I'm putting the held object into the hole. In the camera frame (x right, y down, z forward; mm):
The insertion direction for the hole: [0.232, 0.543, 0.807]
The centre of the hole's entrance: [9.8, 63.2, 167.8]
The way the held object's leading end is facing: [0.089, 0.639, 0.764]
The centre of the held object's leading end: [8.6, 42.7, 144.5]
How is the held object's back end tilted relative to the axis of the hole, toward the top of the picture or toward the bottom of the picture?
up

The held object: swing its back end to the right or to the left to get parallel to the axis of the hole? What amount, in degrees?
8 degrees left

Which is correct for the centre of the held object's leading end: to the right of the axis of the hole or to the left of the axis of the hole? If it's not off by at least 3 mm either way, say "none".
right

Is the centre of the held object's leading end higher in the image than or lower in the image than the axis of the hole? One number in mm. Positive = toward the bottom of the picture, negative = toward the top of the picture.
-4.0
